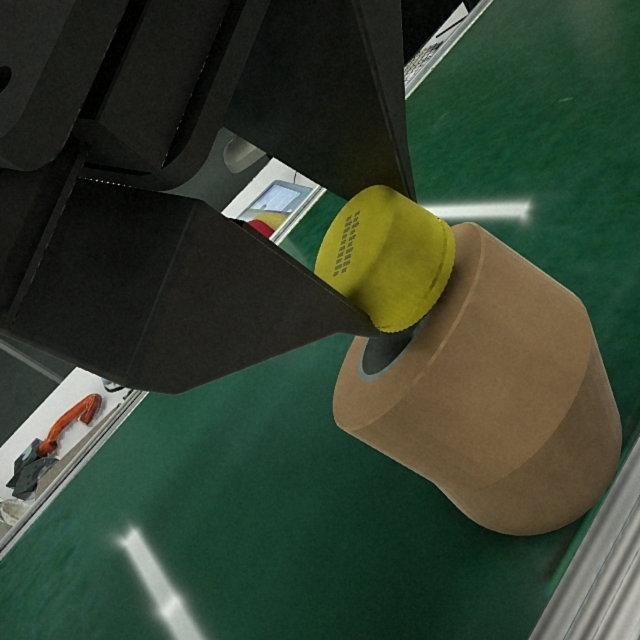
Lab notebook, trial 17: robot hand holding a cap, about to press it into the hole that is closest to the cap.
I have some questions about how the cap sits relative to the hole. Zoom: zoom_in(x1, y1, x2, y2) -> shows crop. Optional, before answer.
zoom_in(310, 120, 610, 420)
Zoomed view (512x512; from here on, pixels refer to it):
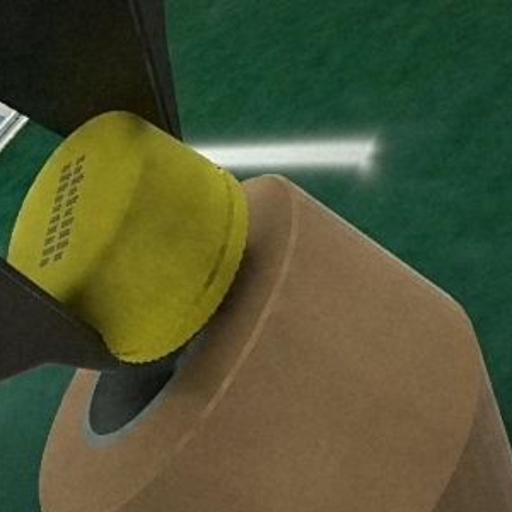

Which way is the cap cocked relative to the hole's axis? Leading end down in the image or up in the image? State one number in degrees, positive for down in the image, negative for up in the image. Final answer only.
-6

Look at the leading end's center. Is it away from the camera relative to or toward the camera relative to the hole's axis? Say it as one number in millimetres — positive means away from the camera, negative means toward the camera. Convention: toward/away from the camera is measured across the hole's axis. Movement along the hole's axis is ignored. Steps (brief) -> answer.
Leading end at [166, 264], hole at [149, 345]
Gap along the axis ≈ 7.5 mm
Pushed straight in, it lands at [206, 290]
Its miss has a component of 16.4 px toward the camera
Scale that way ≈ 2.04 px/mm
Offset = 16.4 / 2.04 = 8.0 mm
So: -8.0

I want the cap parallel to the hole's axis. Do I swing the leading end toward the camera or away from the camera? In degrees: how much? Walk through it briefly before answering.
If it were straight, the cap would be seen about 74° from end-on
It's seen about 56° from end-on
Its back end leans 74 - 56 = 18° toward the camera, so its leading end points away from the camera
So: toward, 18 deg

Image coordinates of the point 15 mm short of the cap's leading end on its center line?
[88, 222]

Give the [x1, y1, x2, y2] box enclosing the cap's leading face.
[98, 167, 249, 362]

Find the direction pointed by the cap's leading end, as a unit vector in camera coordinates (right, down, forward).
[0.82, 0.35, 0.45]

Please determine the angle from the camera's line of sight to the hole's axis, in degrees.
72 deg
